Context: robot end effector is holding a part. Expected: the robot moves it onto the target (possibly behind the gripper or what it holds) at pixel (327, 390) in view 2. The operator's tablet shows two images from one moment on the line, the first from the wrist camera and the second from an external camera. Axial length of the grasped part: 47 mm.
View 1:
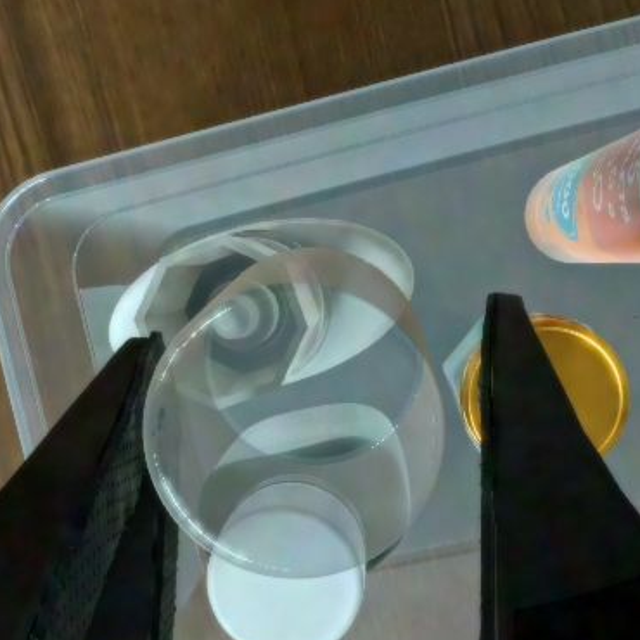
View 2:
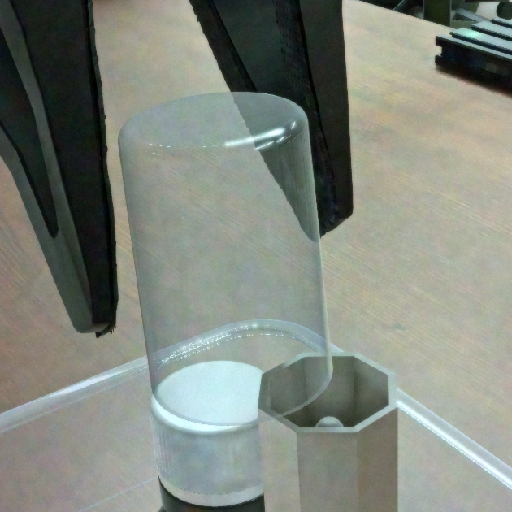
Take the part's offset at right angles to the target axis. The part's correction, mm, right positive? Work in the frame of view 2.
15 mm
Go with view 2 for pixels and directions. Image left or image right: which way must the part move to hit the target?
Image right
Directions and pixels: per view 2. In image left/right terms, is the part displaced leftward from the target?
Yes
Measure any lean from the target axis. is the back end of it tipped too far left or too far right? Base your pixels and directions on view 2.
left
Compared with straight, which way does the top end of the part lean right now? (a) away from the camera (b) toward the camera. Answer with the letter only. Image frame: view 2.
a
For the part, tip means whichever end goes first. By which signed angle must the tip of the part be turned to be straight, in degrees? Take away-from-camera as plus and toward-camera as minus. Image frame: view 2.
+3.5°
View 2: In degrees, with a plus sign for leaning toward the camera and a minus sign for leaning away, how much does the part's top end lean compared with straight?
-3.5°
